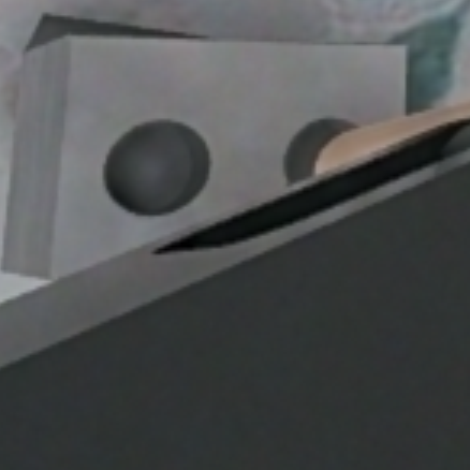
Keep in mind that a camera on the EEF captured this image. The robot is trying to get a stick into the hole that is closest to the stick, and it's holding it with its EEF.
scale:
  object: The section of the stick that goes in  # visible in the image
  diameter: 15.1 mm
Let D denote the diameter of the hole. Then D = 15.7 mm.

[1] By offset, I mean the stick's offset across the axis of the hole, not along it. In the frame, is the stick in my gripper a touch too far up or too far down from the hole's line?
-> down

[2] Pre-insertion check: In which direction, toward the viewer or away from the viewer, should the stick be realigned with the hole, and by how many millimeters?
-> Away from the viewer, 1.4 mm

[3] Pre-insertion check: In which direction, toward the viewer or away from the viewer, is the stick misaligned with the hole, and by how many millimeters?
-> Toward the viewer, 1.4 mm
